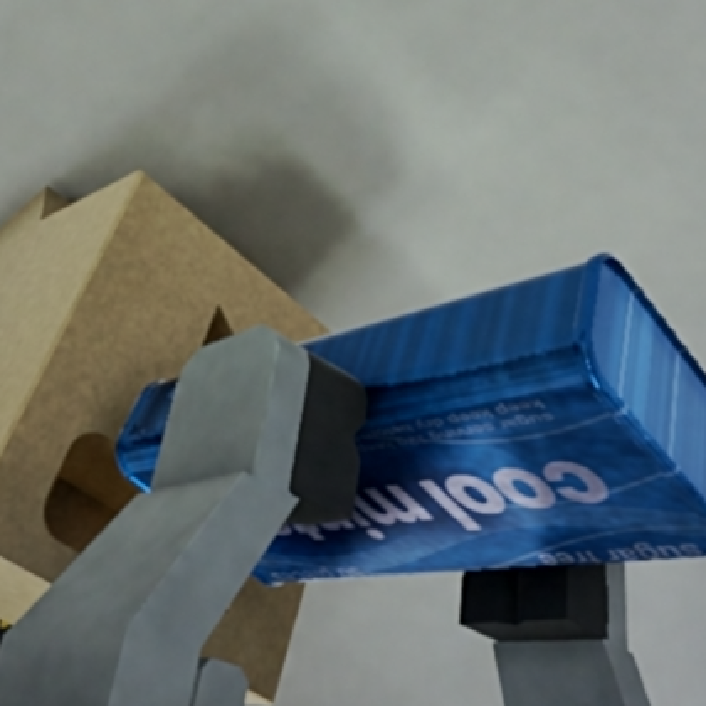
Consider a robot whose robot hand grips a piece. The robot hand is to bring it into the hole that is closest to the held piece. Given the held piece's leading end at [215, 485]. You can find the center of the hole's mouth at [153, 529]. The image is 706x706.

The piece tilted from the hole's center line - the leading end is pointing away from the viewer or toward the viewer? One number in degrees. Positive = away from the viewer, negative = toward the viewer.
-1

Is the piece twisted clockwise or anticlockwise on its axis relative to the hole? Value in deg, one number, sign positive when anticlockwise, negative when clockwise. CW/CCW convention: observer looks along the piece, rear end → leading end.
-5

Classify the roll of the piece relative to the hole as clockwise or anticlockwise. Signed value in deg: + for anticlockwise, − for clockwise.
-5

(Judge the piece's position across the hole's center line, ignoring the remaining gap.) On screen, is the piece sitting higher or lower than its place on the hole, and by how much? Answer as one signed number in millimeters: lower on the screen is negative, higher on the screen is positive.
+5.9 mm

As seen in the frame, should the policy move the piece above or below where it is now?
Below

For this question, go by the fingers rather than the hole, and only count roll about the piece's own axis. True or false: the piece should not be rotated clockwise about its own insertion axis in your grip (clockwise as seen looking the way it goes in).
True

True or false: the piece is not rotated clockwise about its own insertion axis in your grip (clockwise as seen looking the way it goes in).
False

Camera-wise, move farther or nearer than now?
Nearer

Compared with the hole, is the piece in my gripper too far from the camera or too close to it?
It's too far from the camera.

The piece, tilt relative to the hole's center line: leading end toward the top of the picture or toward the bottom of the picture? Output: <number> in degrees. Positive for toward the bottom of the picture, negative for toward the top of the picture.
1
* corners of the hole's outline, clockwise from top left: [81, 420], [253, 532], [221, 633], [32, 526]
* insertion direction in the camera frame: [-0.71, 0.26, 0.65]
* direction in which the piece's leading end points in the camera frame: [-0.72, 0.28, 0.64]

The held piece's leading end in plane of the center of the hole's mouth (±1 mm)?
no
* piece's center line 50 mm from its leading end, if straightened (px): [470, 452]
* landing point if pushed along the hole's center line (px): [165, 491]
